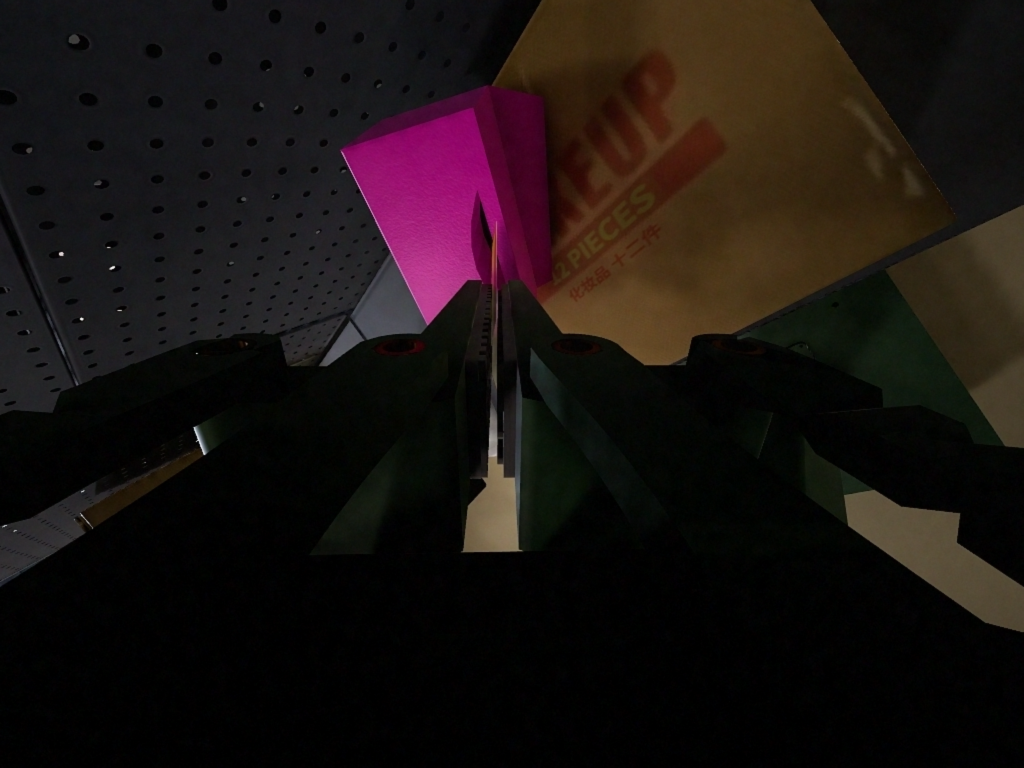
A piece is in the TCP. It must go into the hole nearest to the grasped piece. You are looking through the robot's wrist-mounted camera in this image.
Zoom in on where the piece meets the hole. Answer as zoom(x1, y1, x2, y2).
zoom(390, 110, 700, 420)
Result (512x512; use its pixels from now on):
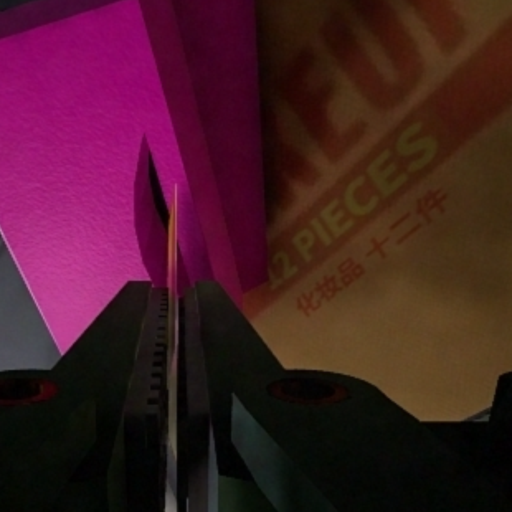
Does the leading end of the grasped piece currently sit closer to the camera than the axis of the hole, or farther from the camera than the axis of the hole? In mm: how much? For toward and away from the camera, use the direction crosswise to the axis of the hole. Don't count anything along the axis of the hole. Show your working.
Leading end at [192, 288], hole at [161, 257]
Gap along the axis ≈ 4.9 mm
Pushed straight in, it lands at [193, 278]
Its miss has a component of 15.4 px farther from the camera
Scale that way ≈ 3.87 px/mm
Offset = 15.4 / 3.87 = 4.0 mm
Answer: farther, 4.0 mm
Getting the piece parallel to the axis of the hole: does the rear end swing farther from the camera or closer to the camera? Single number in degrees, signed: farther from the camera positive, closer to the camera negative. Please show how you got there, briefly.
Leading end at [192, 288]
10 mm back along its center line: [192, 315]
If it were straight, that would be at [189, 311]
The difference has a component of 3.3 px farther from the camera
At about 3.89 px/mm, that's 3.3 / 3.89 = 0.8 mm
Its rear end leans asin(0.8 / 10) = 5° that way, so its leading end points closer to the camera
Answer: -5
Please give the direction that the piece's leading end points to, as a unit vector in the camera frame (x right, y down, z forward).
[-0.02, -0.76, 0.65]
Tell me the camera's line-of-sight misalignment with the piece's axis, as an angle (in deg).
35°
